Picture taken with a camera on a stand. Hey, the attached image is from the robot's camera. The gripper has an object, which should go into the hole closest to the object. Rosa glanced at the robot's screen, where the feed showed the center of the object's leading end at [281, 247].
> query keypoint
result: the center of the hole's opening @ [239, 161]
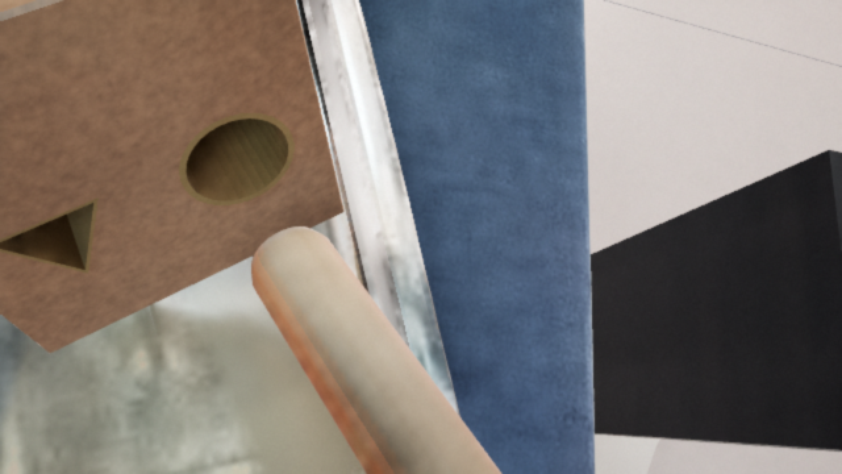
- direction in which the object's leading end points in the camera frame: [-0.56, -0.65, 0.52]
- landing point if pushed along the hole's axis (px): [230, 158]
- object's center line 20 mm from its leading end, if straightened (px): [328, 332]
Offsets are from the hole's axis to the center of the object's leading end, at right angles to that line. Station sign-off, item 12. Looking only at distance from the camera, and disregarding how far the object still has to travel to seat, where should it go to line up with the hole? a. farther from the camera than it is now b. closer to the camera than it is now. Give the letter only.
a
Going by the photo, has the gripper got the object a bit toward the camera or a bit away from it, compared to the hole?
A bit toward the camera, 2 mm.
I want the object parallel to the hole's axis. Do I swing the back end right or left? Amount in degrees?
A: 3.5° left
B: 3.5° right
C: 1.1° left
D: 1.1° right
A
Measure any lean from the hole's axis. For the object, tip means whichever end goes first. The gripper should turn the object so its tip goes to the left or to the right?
So the tip goes to the right.
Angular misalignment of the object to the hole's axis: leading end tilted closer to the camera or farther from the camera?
farther
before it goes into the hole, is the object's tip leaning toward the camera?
no
